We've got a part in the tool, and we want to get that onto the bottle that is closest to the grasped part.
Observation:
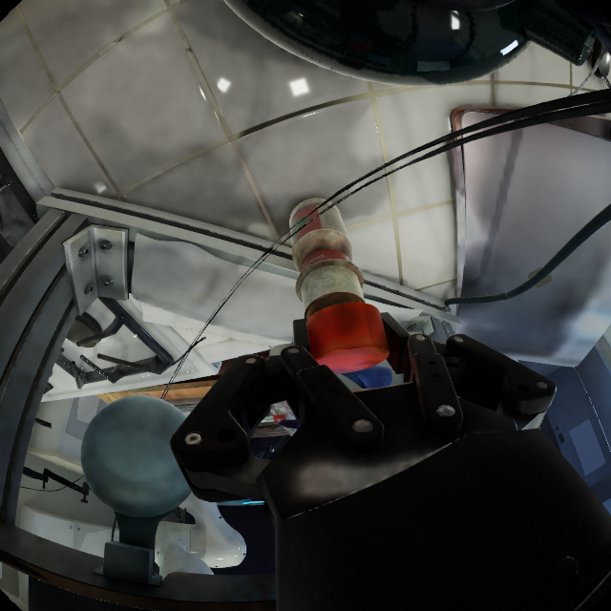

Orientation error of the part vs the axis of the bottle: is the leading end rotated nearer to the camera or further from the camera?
nearer
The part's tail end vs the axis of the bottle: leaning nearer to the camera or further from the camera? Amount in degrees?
further, 13°
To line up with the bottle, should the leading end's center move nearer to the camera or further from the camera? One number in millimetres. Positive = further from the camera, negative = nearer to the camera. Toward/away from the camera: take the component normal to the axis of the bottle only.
+3
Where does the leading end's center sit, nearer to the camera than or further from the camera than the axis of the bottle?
nearer
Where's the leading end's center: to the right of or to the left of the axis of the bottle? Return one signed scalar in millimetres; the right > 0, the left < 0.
+3
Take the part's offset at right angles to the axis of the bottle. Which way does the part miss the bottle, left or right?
right
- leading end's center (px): (343, 321)
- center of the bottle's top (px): (335, 314)
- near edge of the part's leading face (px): (339, 303)
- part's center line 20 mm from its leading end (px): (349, 354)
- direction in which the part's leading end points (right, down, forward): [-0.11, -0.86, 0.50]
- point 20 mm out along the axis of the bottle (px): (341, 341)
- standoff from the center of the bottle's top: 9 mm
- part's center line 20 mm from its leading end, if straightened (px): (349, 350)
